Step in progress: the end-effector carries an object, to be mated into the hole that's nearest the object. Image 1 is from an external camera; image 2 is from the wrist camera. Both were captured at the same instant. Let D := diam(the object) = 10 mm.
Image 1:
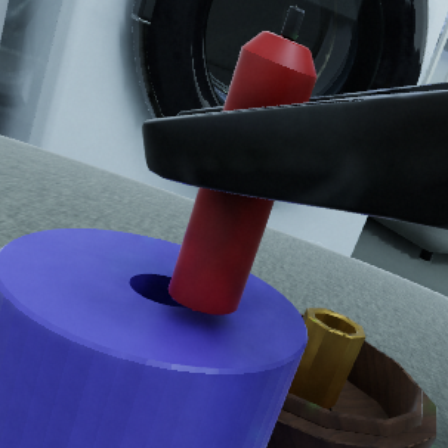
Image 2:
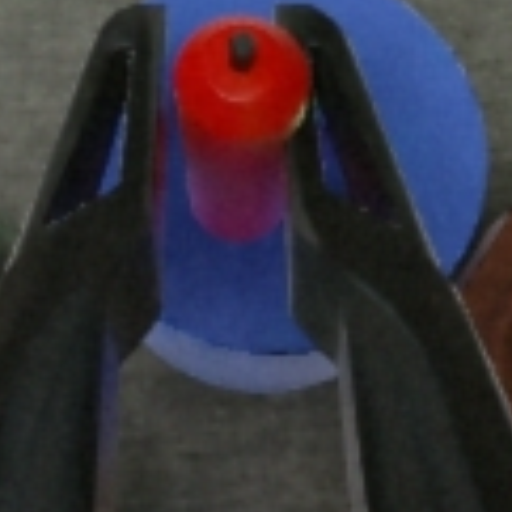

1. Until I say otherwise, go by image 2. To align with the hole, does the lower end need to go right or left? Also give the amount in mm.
3.2 mm right

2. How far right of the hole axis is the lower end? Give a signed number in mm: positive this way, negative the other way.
-3.2

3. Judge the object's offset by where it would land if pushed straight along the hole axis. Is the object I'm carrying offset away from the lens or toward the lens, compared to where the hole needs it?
It's offset toward the lens.

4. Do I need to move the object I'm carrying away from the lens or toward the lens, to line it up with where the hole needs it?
I need to move it away from the lens.
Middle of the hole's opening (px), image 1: [167, 290]
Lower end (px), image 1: [203, 299]
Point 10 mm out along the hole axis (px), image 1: [186, 229]
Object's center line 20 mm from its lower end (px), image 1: [245, 170]
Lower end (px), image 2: [239, 195]
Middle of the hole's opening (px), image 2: [278, 145]
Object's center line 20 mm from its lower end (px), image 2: [240, 137]
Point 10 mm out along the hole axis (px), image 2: [283, 116]
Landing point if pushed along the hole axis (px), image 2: [238, 200]
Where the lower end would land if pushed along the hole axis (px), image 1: [198, 313]
